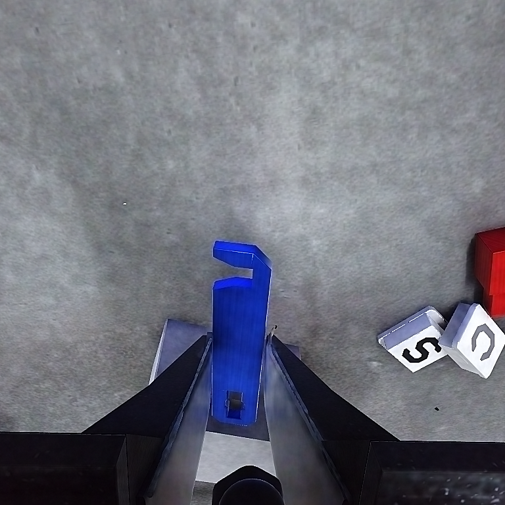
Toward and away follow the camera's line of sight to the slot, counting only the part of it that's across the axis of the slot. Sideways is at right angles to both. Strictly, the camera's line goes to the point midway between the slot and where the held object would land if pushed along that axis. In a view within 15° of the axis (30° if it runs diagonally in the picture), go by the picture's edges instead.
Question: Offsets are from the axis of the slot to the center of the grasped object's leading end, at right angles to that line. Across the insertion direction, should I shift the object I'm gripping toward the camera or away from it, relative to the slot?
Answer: I should shift it away from the camera.
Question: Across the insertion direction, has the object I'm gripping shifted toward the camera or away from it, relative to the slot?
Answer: It has shifted toward the camera.
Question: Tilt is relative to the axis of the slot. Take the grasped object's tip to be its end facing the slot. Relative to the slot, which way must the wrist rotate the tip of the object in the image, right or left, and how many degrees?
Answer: Left, 14 degrees
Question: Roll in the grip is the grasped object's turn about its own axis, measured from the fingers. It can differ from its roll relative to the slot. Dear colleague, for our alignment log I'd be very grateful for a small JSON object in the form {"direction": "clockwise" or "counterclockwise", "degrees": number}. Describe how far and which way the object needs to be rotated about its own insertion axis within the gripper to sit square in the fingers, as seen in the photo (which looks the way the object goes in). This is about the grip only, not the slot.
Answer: {"direction": "counterclockwise", "degrees": 8}
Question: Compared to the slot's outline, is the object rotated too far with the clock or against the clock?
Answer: with
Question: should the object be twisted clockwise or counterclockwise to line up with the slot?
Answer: counterclockwise
